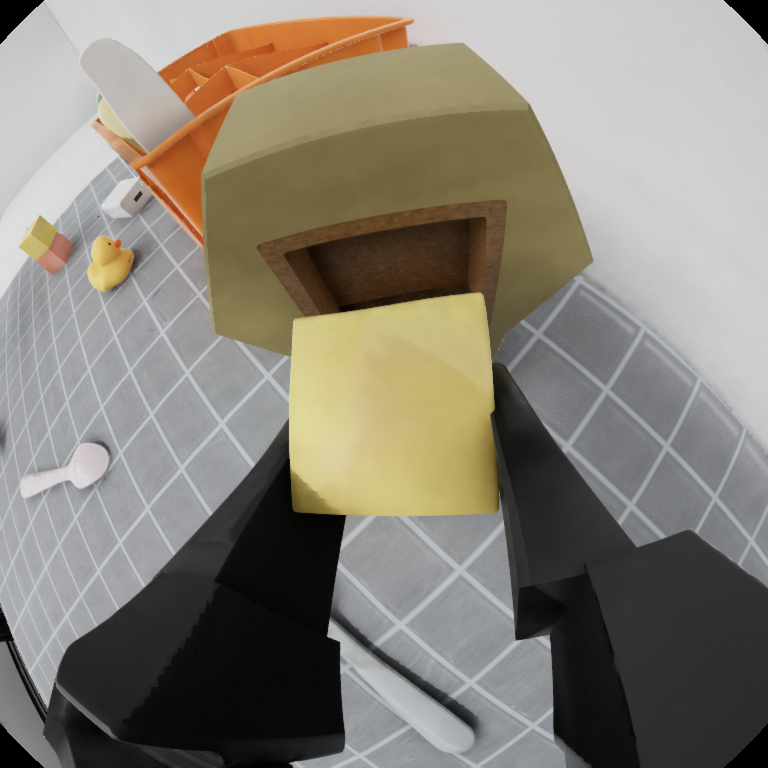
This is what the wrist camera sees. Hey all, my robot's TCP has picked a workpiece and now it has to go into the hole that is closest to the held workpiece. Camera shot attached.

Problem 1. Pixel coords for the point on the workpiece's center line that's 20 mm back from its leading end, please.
[410, 429]
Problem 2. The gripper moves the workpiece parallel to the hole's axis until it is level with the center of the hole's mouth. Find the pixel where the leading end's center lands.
[398, 291]
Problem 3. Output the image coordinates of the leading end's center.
[405, 334]
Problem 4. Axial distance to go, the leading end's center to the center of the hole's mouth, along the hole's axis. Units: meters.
0.011 m
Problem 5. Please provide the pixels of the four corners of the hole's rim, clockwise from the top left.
[282, 253], [491, 211], [478, 319], [340, 345]
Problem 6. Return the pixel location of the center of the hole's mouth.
[400, 290]
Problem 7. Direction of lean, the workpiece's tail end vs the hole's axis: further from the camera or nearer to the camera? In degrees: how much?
further, 8°
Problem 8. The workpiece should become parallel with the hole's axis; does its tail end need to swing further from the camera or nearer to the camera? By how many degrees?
nearer, 8°
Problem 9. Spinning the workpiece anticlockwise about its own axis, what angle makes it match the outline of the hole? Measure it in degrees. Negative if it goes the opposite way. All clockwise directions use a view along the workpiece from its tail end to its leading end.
-7
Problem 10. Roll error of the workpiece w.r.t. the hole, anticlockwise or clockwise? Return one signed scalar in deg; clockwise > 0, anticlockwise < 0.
-7
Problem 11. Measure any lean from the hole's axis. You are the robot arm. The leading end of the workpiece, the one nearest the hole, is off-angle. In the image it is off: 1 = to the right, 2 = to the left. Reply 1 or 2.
1
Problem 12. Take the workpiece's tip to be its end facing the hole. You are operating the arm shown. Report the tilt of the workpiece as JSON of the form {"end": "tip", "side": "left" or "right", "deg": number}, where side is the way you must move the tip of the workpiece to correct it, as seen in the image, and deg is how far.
{"end": "tip", "side": "left", "deg": 6}
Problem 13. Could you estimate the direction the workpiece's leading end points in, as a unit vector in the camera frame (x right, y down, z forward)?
[-0.03, -0.98, 0.20]
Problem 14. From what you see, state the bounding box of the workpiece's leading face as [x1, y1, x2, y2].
[292, 288, 487, 363]
